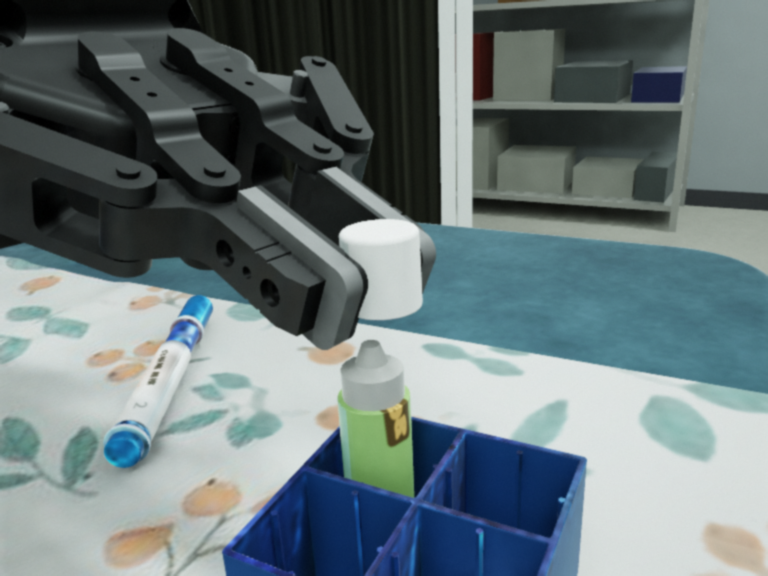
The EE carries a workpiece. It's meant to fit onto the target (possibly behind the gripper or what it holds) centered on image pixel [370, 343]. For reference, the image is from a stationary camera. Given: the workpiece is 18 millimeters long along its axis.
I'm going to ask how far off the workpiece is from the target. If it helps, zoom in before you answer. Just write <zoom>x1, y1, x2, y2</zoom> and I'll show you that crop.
<zoom>280, 190, 470, 380</zoom>
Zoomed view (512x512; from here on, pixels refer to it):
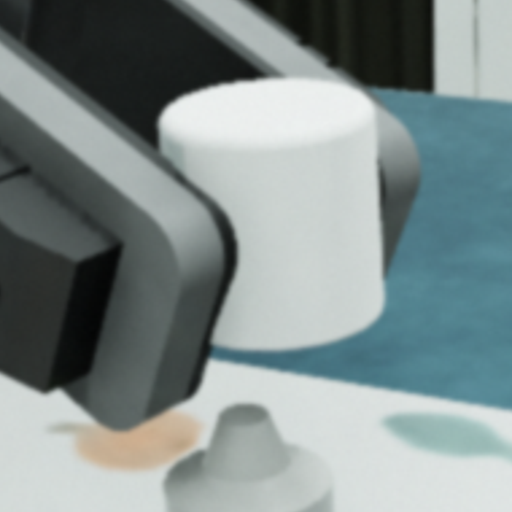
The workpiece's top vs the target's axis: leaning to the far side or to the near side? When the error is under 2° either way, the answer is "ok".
ok
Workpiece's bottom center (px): [279, 311]
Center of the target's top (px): [243, 414]
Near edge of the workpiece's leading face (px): [283, 352]
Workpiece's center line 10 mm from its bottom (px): [272, 200]
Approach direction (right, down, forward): [0.05, 0.93, 0.37]
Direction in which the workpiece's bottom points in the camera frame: [0.06, 0.93, 0.35]
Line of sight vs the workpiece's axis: 68°
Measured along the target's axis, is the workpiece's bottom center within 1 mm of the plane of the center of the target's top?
No
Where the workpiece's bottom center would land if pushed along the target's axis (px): [285, 415]
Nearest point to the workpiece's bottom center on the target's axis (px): [237, 311]
